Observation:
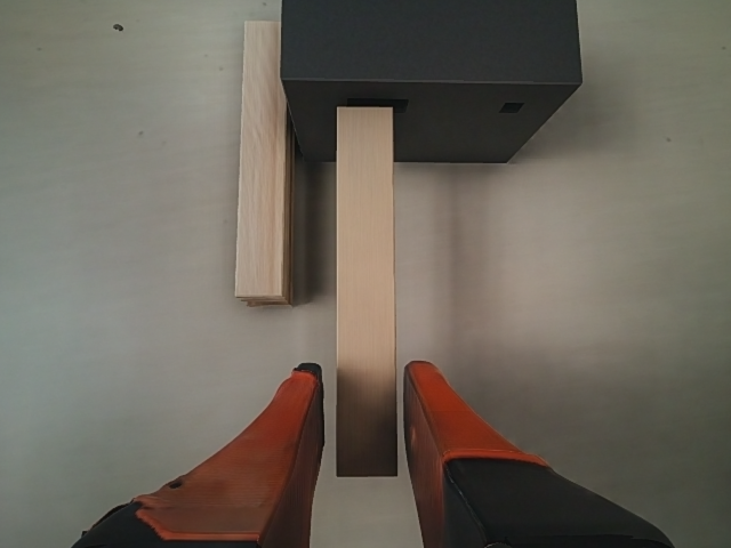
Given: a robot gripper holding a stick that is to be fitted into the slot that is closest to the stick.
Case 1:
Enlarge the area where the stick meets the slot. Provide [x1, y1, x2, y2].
[270, 40, 530, 300]
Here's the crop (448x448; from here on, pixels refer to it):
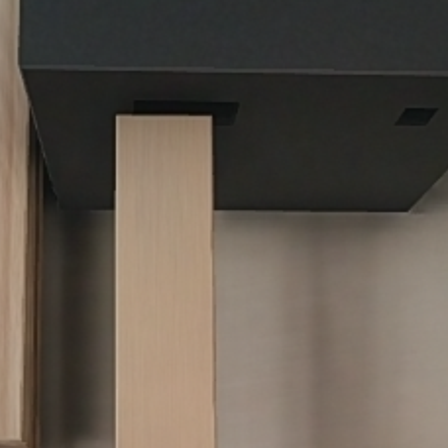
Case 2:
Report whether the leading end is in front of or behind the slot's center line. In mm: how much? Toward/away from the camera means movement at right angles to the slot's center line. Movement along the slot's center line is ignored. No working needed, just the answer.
1.8 mm in front
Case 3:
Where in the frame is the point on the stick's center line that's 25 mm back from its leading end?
(164, 257)
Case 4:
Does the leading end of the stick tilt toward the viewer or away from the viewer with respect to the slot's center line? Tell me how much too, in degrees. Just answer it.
1° toward
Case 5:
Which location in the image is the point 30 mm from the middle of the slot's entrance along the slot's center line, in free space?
(186, 273)
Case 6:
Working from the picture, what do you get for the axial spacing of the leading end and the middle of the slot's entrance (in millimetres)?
2.6
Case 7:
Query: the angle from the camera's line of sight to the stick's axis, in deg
62
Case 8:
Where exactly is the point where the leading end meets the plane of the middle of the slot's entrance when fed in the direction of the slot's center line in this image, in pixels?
(163, 109)
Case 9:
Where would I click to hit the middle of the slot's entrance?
(184, 113)
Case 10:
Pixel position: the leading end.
(163, 122)
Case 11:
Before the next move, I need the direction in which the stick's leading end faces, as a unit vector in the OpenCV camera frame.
[0.00, -0.99, 0.11]
